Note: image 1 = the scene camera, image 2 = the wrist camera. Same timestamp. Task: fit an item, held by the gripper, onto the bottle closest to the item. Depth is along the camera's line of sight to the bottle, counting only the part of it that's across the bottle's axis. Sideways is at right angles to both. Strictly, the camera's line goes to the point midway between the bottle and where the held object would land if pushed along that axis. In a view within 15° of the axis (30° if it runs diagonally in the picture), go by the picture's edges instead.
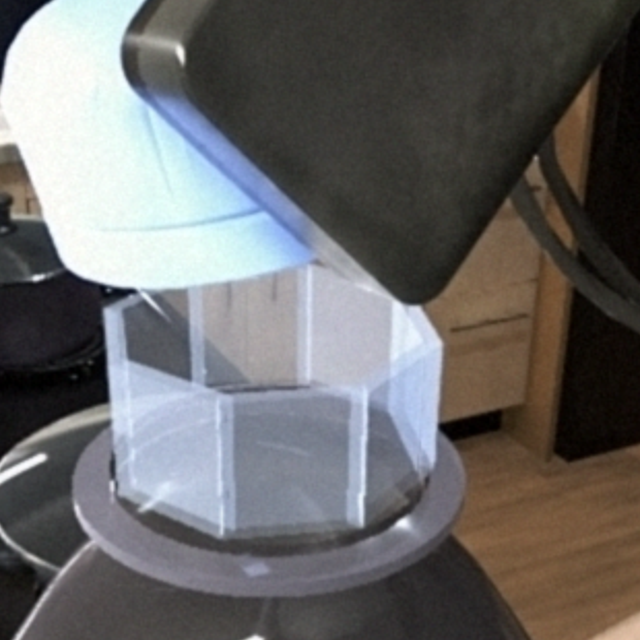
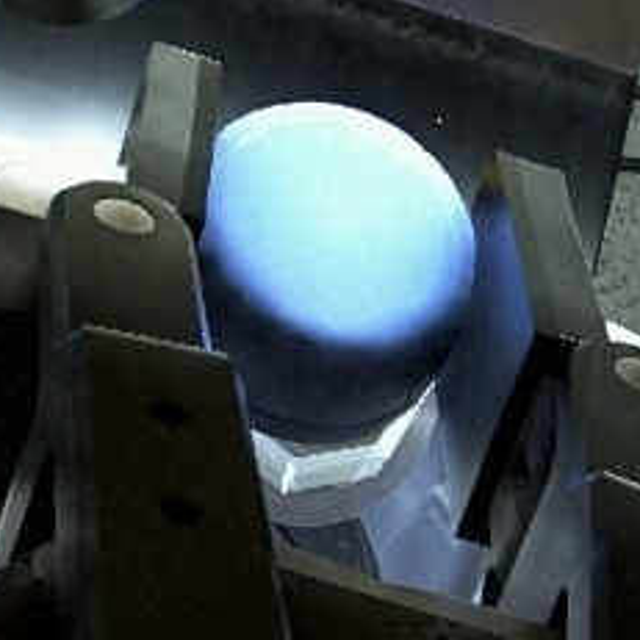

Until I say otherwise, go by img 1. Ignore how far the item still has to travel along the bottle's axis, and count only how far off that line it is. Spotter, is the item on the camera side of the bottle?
Yes
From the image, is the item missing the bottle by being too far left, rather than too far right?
No
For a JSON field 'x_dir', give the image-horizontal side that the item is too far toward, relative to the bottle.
right
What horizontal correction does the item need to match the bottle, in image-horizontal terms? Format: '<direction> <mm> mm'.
left 1 mm
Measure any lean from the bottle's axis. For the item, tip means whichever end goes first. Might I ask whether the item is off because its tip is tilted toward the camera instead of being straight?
No
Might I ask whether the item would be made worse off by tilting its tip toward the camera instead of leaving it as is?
No
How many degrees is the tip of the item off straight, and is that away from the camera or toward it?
3°, away from the camera
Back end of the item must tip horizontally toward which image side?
Right
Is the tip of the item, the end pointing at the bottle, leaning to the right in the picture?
Yes
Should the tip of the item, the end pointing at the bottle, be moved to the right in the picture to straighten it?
No
